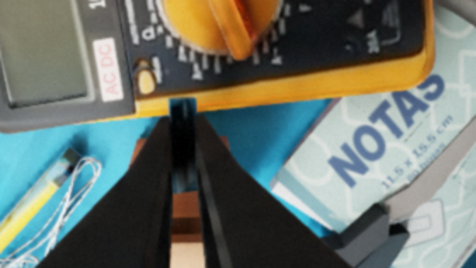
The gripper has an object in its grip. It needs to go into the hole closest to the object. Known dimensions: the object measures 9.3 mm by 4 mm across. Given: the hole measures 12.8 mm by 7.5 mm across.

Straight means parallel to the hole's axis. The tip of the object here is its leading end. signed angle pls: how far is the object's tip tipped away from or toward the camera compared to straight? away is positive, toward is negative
-13°
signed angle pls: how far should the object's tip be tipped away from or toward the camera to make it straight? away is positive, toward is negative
+13°
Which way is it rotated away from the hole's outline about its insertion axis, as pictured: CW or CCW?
CCW
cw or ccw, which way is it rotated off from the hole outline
ccw
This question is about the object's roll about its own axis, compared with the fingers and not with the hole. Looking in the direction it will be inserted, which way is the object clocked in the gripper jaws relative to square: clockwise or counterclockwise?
Counterclockwise
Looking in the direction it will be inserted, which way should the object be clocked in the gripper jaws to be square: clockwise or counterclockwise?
Clockwise
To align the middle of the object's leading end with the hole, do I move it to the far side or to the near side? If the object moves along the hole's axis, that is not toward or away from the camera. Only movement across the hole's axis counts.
near side
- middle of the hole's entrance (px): (181,225)
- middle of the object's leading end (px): (185,191)
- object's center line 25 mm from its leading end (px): (182,110)
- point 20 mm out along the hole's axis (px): (179,165)
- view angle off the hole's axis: 53 deg
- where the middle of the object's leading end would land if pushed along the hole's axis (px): (186,221)
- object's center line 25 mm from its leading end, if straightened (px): (182,115)
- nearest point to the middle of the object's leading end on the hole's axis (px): (180,194)
